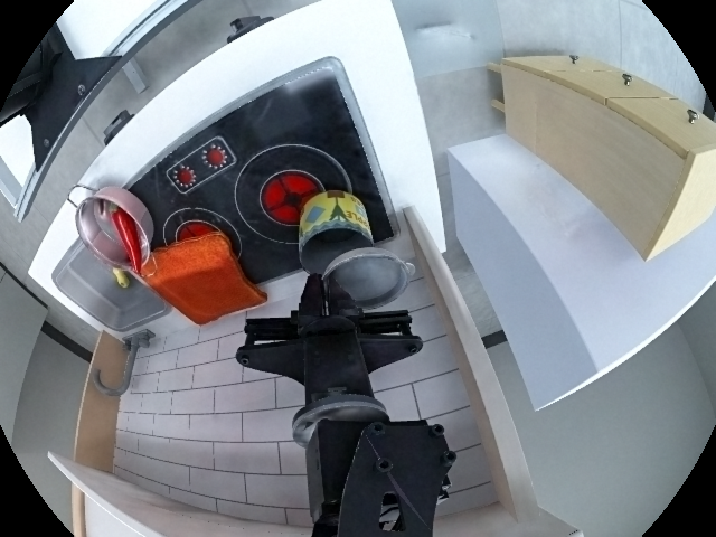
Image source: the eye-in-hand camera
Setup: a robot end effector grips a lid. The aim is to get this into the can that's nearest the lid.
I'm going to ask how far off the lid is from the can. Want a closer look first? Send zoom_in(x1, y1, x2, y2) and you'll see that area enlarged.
zoom_in(280, 150, 470, 340)
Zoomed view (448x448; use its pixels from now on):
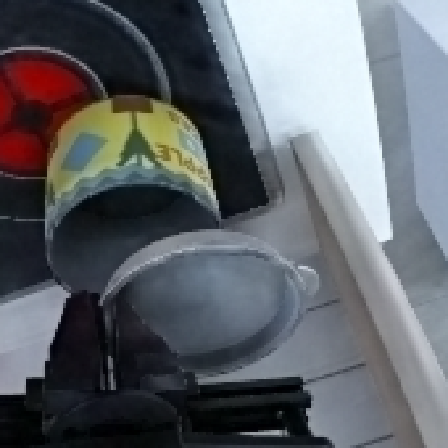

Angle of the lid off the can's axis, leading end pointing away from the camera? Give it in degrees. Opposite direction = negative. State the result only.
-1

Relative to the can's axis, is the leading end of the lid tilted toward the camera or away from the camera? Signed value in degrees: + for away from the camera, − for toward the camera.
-1

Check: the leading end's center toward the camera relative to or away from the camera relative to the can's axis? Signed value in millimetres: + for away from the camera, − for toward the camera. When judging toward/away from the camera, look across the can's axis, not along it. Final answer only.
-5.3

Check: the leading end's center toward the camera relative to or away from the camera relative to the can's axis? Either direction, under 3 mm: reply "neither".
Toward
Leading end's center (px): (198, 296)
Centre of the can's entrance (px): (135, 251)
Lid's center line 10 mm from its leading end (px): (202, 322)
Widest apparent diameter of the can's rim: 169 px
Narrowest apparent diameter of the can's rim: 119 px
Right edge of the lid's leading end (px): (289, 282)
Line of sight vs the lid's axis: 51 deg
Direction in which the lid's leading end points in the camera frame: [-0.13, -0.75, 0.65]
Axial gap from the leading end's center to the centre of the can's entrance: 28.8 mm
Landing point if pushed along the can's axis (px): (185, 232)
